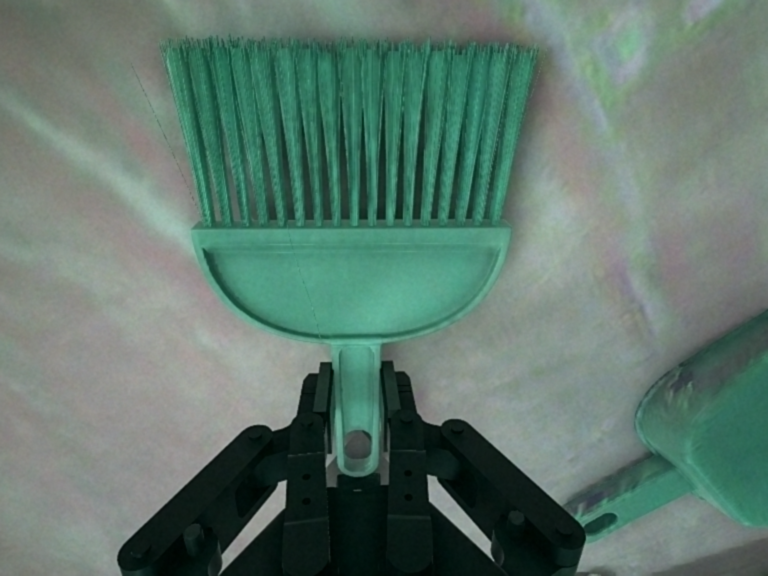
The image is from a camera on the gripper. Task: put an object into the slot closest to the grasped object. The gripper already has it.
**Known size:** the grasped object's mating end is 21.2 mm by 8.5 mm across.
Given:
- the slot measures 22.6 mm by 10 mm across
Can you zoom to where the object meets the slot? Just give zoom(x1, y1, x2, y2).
zoom(260, 340, 440, 520)
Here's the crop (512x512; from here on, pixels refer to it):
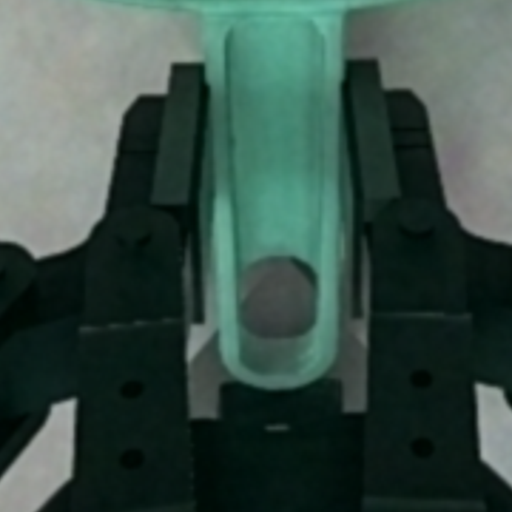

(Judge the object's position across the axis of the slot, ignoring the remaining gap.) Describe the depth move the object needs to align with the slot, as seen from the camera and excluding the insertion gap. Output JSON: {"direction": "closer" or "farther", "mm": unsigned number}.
{"direction": "closer", "mm": 5.1}

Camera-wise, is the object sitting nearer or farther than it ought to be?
farther

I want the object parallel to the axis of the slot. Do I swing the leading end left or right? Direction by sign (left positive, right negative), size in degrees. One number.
-1
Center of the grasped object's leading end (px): [279, 372]
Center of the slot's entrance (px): [280, 402]
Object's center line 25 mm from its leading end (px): [278, 269]
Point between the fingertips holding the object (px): [275, 131]
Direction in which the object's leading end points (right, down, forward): [-0.01, 0.90, 0.44]
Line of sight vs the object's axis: 42 degrees
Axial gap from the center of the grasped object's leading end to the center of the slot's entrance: 1.8 mm
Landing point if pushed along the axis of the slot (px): [280, 379]
